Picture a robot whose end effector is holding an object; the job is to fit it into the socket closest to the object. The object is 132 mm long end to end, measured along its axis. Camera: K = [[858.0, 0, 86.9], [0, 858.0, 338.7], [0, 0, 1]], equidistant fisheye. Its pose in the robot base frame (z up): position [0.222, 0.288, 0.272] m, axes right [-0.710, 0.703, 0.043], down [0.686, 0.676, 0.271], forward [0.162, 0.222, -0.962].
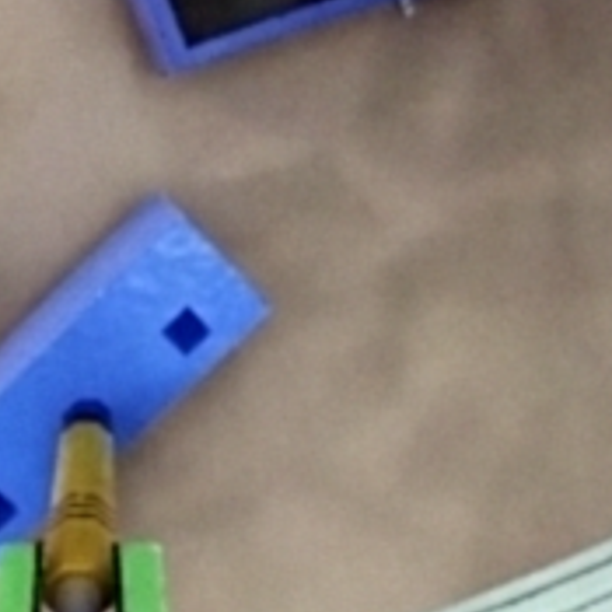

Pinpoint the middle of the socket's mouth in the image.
(88, 424)
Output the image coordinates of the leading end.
(87, 433)
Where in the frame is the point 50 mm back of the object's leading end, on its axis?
(81, 528)
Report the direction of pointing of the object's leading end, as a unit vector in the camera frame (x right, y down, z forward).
[0.02, -0.29, 0.96]
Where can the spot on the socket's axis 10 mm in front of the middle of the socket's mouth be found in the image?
(89, 438)
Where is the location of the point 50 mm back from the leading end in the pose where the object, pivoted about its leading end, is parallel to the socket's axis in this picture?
(97, 523)
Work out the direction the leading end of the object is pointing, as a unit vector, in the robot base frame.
[-0.06, 0.03, -1.00]
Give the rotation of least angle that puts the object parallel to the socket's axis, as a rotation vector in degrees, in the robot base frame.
[-2, -4, 0]
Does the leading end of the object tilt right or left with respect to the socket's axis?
Right
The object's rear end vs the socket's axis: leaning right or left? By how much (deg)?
Left, 4°
